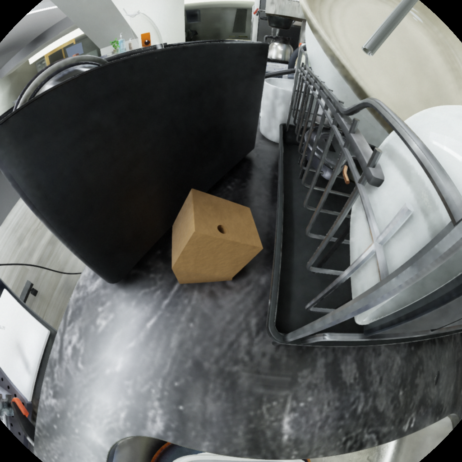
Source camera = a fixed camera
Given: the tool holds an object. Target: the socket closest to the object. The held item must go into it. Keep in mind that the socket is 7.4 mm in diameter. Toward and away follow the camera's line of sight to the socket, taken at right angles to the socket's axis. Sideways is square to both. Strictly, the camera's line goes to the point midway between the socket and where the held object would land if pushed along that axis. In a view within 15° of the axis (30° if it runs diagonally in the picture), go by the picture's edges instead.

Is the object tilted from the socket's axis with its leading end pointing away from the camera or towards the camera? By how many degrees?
Unclear from this view: probably between 7 degrees towards and 22 degrees away. I'd look again from closer, or from another side.
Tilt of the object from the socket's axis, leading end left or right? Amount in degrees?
Unclear from this view: probably between 12 degrees left and 17 degrees right. A closer look or another angle would help.
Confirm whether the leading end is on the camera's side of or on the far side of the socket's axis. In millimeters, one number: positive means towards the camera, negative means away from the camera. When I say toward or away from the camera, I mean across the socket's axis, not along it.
-1.8
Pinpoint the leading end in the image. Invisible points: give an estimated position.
x=367, y=51
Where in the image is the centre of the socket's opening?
x=222, y=229
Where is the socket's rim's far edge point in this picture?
x=224, y=226
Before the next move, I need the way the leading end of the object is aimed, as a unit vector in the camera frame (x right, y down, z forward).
[-0.53, 0.64, 0.56]
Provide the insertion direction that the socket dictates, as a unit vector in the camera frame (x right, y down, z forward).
[-0.50, 0.63, 0.59]
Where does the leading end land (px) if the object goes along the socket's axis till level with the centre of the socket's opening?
x=225, y=229
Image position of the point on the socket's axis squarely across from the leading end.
x=364, y=47
